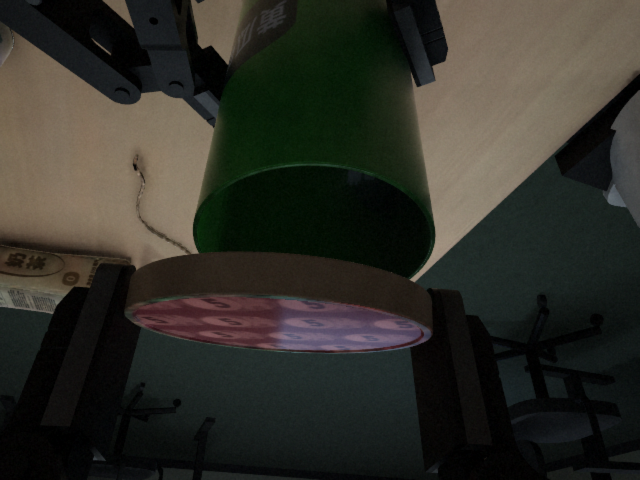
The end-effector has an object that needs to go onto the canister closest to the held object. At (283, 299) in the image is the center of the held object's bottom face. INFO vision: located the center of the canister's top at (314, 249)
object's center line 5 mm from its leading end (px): (281, 319)
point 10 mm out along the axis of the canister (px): (313, 280)
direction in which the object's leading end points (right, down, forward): [0.05, -0.93, 0.36]
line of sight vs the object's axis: 77°
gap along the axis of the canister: 19 mm
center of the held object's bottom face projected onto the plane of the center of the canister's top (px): (287, 236)
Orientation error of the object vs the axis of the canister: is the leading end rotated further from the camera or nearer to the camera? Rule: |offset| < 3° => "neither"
nearer
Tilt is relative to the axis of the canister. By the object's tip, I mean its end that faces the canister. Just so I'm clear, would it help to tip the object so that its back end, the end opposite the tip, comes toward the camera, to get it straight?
Yes
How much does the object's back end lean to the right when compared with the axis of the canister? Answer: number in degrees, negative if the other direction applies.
-2
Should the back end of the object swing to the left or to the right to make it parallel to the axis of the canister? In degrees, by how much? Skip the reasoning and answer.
2° right
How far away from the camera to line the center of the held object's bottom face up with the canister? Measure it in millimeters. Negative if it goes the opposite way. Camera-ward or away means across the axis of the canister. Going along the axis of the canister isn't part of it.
6
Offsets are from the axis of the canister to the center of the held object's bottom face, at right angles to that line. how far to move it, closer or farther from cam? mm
farther, 6 mm
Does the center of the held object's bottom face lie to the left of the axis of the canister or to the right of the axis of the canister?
left
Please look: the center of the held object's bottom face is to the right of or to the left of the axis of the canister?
left
